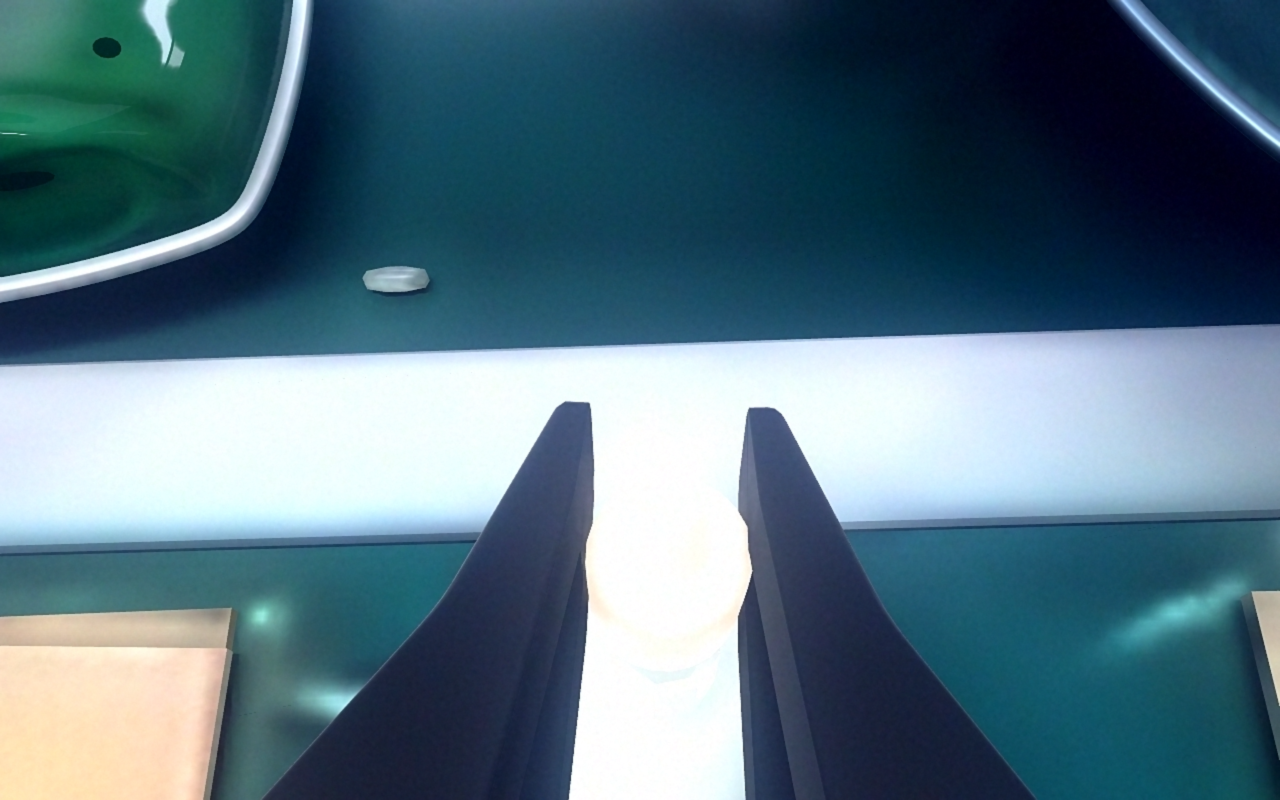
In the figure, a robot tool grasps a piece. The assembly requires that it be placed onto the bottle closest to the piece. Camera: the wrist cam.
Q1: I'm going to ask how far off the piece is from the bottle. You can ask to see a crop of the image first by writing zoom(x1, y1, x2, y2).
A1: zoom(550, 390, 910, 750)
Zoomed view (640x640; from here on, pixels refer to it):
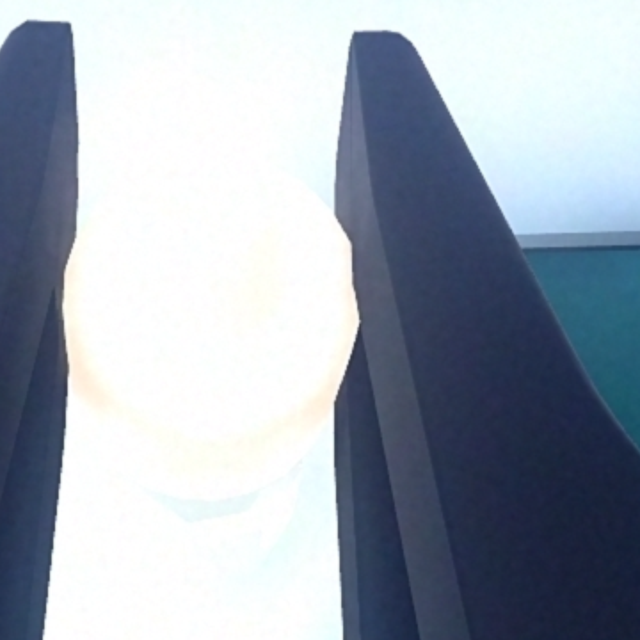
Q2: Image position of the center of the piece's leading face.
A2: x=203, y=363
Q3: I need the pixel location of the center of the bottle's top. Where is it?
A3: x=203, y=445
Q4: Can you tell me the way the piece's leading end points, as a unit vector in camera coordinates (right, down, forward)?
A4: [0.02, 0.40, 0.92]
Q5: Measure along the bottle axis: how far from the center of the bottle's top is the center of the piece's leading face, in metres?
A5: Unclear from nearly end-on: roughly 0.0050 to 0.0190 m. A side view would settle it.
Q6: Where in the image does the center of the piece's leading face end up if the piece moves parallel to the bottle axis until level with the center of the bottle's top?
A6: x=203, y=391
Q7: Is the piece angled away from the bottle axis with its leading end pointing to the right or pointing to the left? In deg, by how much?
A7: 0 deg
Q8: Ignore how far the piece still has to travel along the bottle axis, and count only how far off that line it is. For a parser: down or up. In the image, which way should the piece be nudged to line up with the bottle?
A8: down
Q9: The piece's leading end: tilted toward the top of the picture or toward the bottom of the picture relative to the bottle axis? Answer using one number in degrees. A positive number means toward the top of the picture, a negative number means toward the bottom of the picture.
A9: 3
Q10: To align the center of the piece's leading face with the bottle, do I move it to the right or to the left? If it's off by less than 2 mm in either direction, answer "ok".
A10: ok
